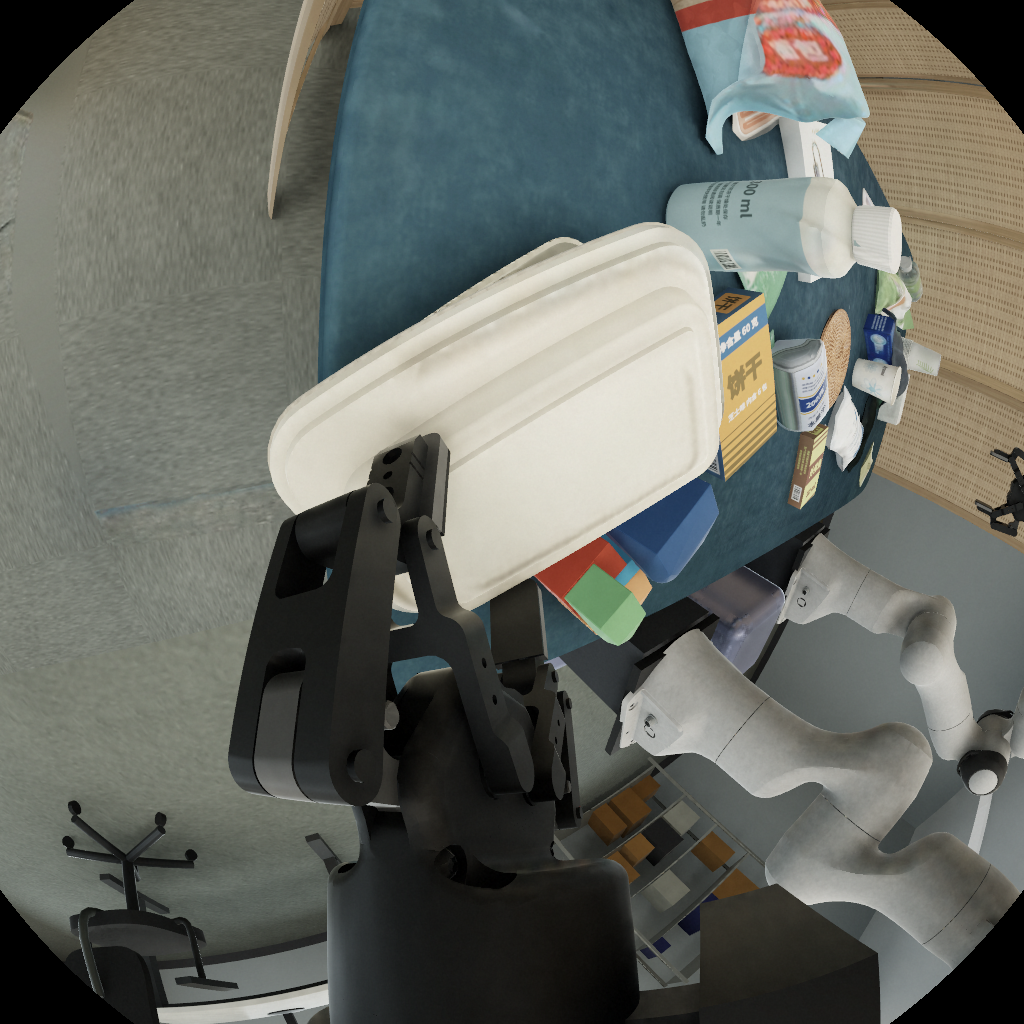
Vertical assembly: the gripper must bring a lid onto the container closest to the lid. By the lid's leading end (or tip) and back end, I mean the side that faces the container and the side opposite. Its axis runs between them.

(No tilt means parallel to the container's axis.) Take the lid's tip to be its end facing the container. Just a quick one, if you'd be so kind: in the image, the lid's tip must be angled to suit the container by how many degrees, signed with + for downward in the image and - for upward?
+13°

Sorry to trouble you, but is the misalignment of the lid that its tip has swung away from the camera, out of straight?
Yes

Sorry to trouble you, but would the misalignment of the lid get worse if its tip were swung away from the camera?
Yes

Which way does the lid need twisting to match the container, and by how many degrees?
Counterclockwise, 4°

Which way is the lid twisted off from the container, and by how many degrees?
Clockwise, 4°

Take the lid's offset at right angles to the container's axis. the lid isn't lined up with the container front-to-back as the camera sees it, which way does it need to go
back, away from the camera

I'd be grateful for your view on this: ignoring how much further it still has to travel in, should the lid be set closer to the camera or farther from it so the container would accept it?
farther

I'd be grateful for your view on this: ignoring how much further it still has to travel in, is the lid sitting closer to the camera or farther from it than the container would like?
closer
